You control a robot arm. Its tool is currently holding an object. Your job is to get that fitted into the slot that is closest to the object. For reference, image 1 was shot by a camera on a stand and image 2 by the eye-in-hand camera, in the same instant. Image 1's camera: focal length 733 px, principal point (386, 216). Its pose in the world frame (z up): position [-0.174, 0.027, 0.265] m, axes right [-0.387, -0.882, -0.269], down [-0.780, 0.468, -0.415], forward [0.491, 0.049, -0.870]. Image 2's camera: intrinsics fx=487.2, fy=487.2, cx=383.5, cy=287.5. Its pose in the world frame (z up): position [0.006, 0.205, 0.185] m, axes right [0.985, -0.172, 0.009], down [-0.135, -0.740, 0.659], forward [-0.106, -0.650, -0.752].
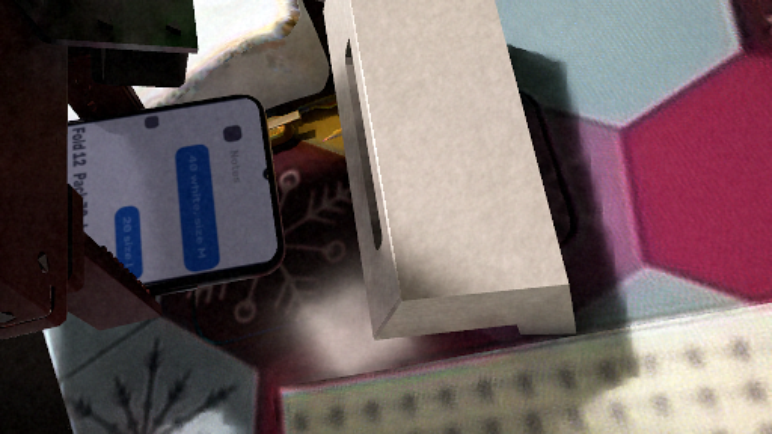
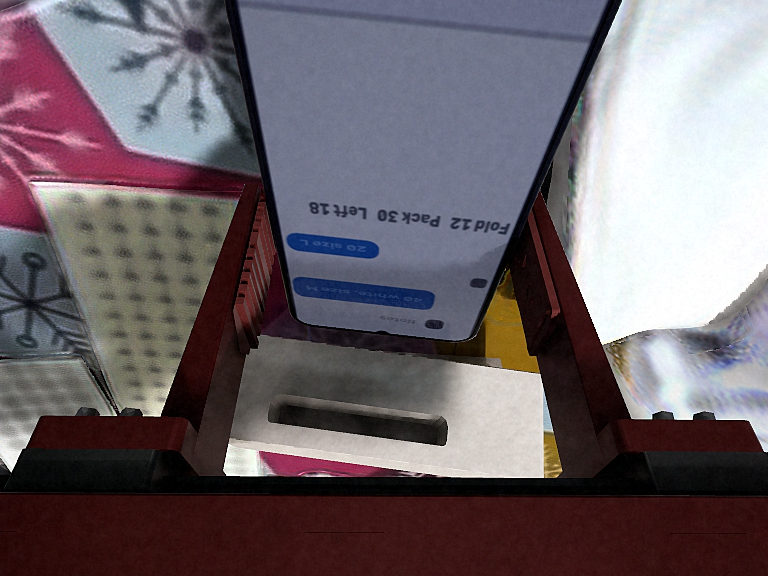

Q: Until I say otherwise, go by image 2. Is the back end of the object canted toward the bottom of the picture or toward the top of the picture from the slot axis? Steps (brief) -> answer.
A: Leading end at (382, 327)
50 mm back along its center line: (390, 248)
If it were straight, that would be at (391, 274)
The difference has a component of 27.5 px toward the top of the picture
At about 2.94 px/mm, that's 27.5 / 2.94 = 9.4 mm
Its back end leans asin(9.4 / 50) = 11° that way, so its leading end points toward the bottom of the picture
Answer: Up
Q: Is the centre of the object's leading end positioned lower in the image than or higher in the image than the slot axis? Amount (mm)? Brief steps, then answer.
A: Leading end at (382, 327), slot at (358, 419)
Gap along the axis ≈ 26.2 mm
Pushed straight in, it lands at (379, 346)
Its miss has a component of 73.2 px toward the top of the picture
Scale that way ≈ 2.31 px/mm
Offset = 73.2 / 2.31 = 31.7 mm
Answer: 31.7 mm higher
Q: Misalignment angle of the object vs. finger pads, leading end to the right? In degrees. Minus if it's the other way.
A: -1
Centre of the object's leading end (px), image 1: (275, 177)
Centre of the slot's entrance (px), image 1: (362, 141)
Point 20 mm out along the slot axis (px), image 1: (301, 144)
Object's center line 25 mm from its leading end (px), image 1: (206, 189)
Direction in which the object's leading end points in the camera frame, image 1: [0.98, -0.17, 0.07]
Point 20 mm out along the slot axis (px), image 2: (359, 411)
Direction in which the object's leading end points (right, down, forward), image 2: [-0.05, 0.56, 0.83]
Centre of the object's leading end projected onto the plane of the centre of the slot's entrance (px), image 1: (346, 173)
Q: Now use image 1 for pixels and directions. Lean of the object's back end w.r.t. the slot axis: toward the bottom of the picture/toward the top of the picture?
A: Down
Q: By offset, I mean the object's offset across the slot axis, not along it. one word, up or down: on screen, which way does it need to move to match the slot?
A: up
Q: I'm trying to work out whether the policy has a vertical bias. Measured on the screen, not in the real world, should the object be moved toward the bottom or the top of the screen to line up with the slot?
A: Top
